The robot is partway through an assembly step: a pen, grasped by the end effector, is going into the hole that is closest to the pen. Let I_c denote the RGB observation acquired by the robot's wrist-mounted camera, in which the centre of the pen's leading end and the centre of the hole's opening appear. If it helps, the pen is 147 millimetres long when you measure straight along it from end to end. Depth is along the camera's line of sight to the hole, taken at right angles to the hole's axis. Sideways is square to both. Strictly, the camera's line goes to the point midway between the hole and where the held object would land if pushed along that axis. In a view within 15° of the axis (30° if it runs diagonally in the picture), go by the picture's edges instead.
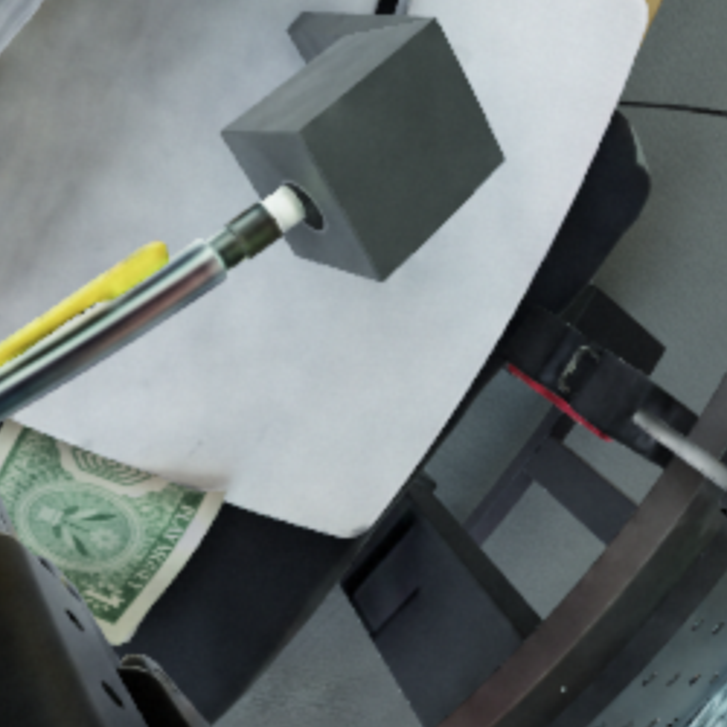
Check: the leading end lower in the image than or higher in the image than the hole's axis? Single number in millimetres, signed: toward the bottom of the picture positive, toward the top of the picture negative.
-1.7
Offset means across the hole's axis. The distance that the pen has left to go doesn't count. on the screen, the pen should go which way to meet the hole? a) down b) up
a
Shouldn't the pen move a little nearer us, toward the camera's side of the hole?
No
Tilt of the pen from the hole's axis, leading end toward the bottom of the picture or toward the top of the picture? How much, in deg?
Down, 4°
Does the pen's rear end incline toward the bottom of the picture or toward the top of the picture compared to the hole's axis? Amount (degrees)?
Up, 4°
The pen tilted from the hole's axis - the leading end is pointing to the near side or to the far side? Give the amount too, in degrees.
Near side, 6°
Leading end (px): x=295, y=200
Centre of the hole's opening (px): x=303, y=206
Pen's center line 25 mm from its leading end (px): x=169, y=287
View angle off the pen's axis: 76°
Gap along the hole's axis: 1.8 mm
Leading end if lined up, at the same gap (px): x=295, y=213
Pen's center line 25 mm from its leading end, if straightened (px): x=177, y=295
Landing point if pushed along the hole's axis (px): x=303, y=194
